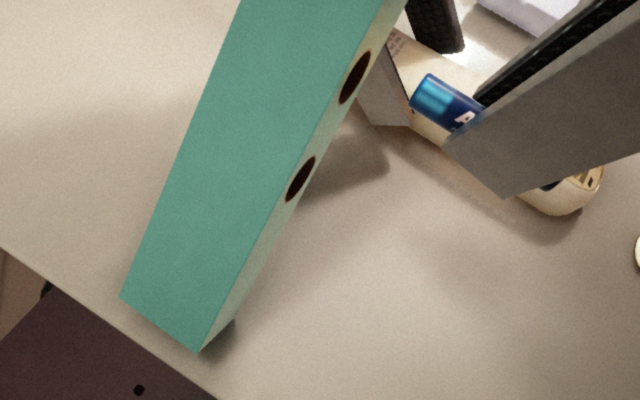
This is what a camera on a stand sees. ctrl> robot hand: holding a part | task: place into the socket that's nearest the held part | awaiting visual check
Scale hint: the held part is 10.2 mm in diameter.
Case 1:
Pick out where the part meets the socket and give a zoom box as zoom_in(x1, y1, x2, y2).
zoom_in(300, 0, 490, 190)
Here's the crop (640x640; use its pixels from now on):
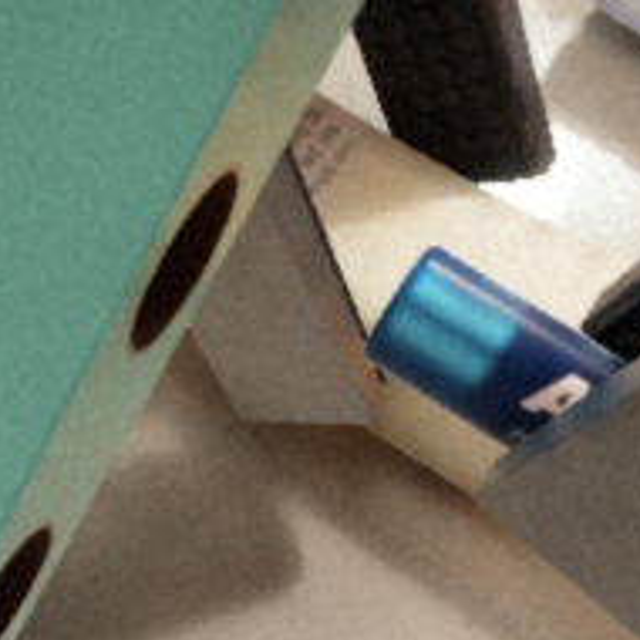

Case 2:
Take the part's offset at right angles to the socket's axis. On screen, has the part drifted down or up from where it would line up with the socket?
Up

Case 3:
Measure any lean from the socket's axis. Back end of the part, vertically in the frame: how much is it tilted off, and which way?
1.8°, down

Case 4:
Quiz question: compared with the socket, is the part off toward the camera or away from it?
Away from it

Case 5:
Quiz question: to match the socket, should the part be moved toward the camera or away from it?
Toward it

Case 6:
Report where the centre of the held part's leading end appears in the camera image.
(393, 298)

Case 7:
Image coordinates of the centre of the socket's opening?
(185, 263)

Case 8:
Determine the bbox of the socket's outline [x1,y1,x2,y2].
[131, 171, 237, 350]

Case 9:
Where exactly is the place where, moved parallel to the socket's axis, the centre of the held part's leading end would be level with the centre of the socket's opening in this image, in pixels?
(226, 202)
